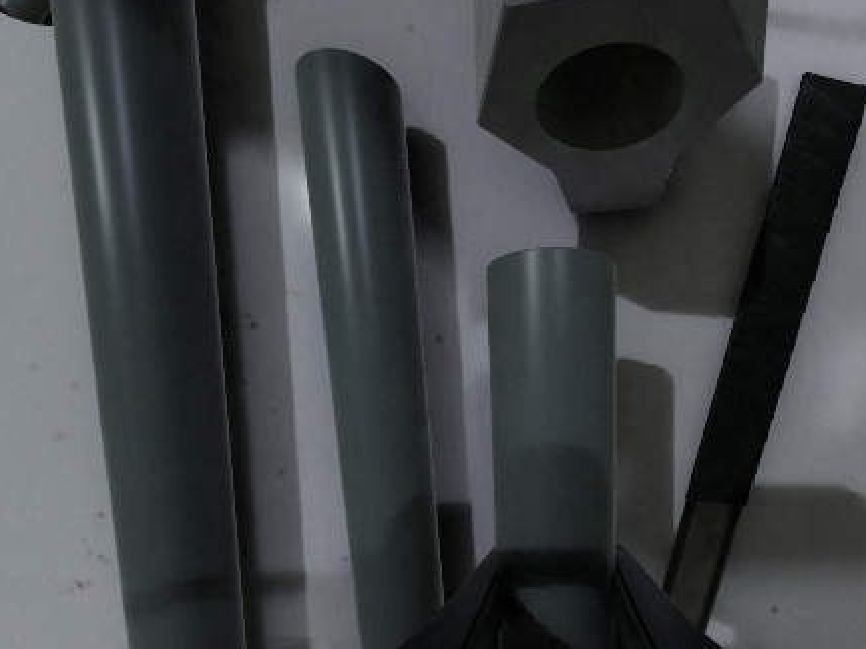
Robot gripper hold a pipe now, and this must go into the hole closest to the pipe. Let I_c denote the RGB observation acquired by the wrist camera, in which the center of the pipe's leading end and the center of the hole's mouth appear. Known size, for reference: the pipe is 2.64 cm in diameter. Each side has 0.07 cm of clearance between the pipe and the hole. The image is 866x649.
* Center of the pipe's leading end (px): [550, 270]
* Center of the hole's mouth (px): [608, 106]
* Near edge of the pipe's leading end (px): [545, 246]
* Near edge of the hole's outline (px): [615, 42]
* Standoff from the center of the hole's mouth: 29.1 mm
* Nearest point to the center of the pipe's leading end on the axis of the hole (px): [604, 266]
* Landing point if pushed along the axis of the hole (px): [551, 116]
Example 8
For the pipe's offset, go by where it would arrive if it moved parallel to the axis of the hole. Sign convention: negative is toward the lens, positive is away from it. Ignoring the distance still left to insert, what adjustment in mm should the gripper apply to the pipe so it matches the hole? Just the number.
-1.8
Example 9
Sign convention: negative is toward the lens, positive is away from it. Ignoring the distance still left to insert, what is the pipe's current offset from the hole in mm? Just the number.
1.8
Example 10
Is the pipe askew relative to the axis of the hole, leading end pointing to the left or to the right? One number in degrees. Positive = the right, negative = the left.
-1
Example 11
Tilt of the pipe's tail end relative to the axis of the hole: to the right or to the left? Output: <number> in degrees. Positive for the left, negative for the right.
-1
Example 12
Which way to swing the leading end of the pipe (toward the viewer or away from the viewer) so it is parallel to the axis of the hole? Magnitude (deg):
1 deg toward
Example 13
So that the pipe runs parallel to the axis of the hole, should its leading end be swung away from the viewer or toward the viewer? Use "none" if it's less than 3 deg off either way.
none
